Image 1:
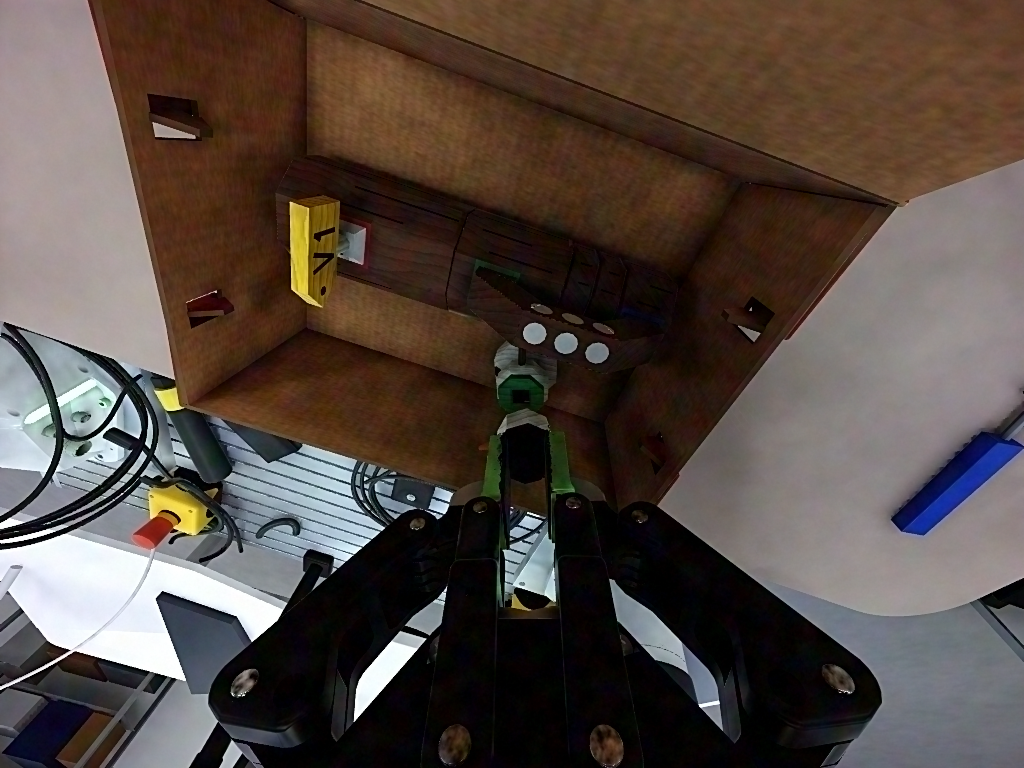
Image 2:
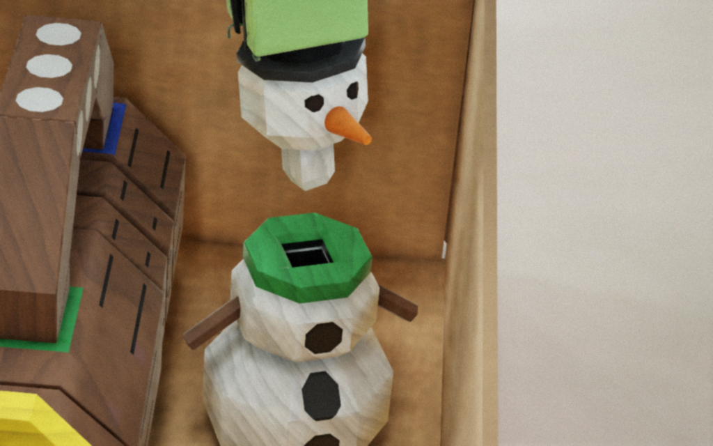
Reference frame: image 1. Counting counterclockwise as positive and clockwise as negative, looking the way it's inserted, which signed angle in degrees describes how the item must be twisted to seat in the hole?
-16°
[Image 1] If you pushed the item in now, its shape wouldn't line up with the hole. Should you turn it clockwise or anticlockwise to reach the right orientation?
Turn it clockwise.
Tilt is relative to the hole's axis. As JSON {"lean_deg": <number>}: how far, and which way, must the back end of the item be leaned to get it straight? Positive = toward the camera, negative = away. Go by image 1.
{"lean_deg": -6}
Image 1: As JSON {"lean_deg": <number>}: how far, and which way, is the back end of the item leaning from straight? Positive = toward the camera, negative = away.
{"lean_deg": 6}
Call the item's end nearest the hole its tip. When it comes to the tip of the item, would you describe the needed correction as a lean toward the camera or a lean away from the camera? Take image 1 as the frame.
Toward
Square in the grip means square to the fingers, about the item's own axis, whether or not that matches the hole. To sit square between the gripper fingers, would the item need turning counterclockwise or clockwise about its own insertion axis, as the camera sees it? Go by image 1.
Clockwise
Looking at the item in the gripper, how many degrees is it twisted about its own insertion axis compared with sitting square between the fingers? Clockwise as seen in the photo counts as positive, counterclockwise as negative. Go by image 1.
-16°
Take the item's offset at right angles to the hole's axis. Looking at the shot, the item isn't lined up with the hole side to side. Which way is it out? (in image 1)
Right
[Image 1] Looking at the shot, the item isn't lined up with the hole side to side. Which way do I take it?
Left
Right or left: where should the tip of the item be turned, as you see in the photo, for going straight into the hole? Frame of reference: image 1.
right
